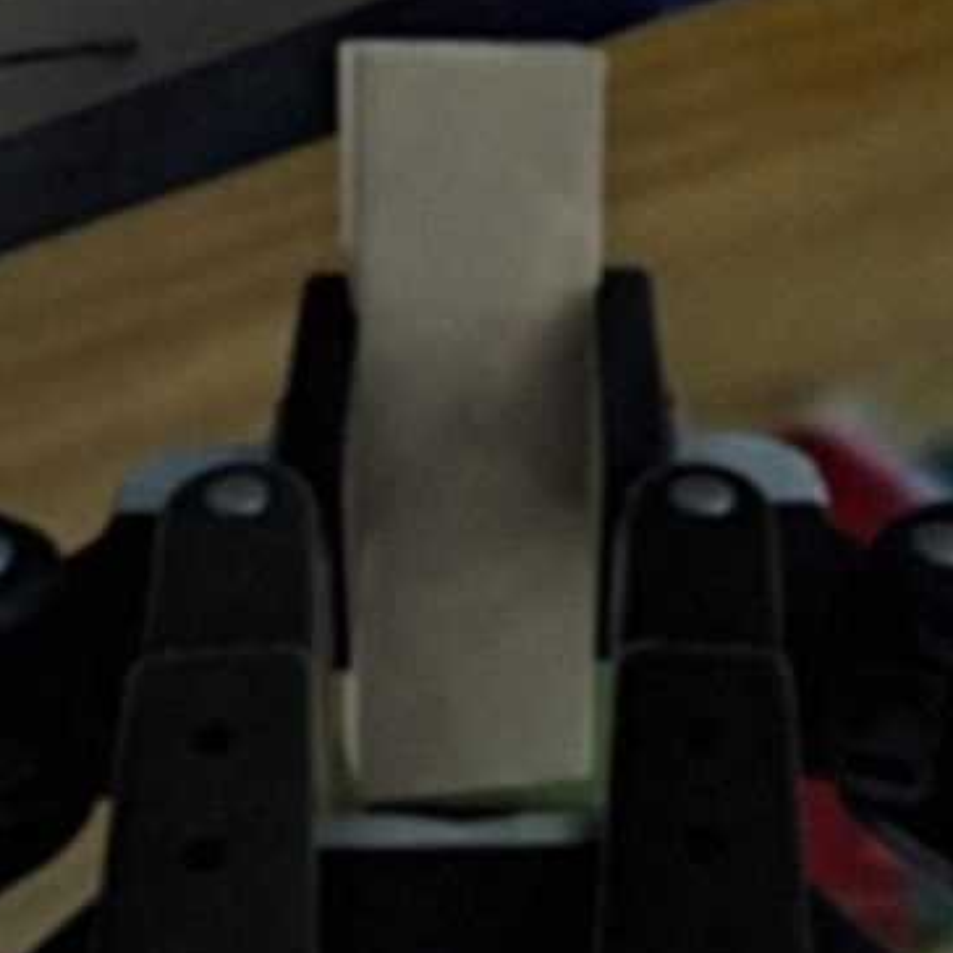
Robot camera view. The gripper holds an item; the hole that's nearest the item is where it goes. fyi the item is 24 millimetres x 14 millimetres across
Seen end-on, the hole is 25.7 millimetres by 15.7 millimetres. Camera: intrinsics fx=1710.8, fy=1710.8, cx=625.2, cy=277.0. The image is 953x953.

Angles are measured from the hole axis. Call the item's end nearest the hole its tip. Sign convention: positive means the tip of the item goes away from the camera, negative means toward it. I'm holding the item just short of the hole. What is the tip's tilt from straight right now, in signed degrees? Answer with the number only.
2
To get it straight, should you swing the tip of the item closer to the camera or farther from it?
closer
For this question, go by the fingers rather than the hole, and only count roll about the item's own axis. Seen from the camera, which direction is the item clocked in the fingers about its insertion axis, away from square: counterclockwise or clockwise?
counterclockwise
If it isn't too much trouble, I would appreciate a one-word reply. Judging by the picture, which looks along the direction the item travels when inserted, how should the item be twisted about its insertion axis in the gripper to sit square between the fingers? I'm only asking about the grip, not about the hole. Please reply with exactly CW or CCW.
CW
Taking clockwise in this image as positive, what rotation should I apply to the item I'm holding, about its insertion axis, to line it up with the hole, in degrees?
+18°
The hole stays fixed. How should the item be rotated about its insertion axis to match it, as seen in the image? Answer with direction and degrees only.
clockwise 18 degrees
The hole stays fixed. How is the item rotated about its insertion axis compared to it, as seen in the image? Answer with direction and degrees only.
counterclockwise 18 degrees
